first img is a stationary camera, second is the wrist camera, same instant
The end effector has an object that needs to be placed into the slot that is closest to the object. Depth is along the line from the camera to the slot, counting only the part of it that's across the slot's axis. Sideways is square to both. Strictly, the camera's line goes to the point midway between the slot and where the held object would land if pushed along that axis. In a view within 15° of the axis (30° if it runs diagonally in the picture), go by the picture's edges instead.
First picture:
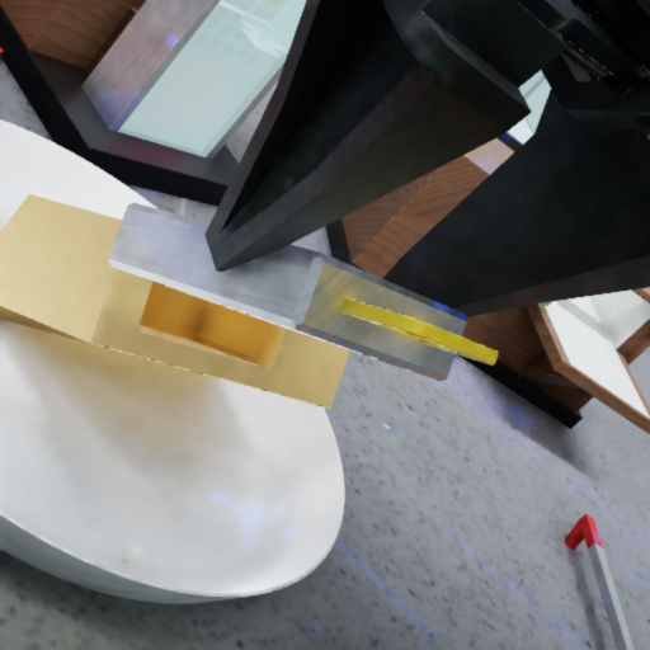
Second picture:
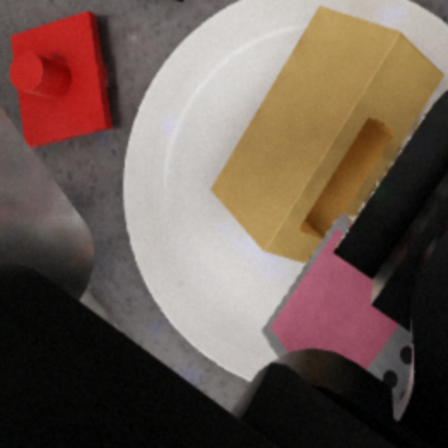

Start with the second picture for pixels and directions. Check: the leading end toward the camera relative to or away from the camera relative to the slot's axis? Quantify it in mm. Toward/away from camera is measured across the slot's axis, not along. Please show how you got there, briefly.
The second picture: leading end at x=312, y=275, slot at x=347, y=180
The first picture: leading end at x=193, y=261, slot at x=217, y=321
Let g be the gap along the axis, d the offset away from the second picture's camera, and s the offset downward in the second picture
s ≈ 34.4 mm
In the second picture it looks 9.8 mm out along the axis: 0.73 g + 0.68 d - 0.08 s = 9.8
In the first picture it looks -12.1 mm across the axis (down is positive): 0.98 d - 0.21 s = -12.1
Solving: g = 21.8 mm, d = -5.0 mm
=> 5.0 mm toward
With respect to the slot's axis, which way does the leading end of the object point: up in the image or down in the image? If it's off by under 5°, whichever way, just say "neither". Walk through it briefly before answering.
Leading end at x=312, y=275
30 mm back along its center line: x=365, y=335
If it were straight, that would be at x=366, y=333
The difference has a component of 1.8 px down in the image
At about 3.36 px/mm, that's 1.8 / 3.36 = 0.5 mm
Its rear end leans asin(0.5 / 30) = 1° that way, so its leading end points up in the image
=> neither
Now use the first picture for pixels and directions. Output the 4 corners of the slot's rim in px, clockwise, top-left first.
x=157, y=268, x=291, y=313, x=272, y=370, x=136, y=330
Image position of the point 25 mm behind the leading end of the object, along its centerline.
x=256, y=281
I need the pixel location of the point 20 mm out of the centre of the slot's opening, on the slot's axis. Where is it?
x=263, y=337
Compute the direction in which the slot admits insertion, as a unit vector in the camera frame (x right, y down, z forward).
[-0.67, -0.22, 0.71]
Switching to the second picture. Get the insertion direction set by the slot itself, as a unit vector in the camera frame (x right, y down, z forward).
[-0.54, -0.43, 0.72]
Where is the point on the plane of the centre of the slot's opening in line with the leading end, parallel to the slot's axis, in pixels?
x=281, y=242
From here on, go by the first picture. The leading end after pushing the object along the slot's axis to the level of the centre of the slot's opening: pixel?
x=143, y=246
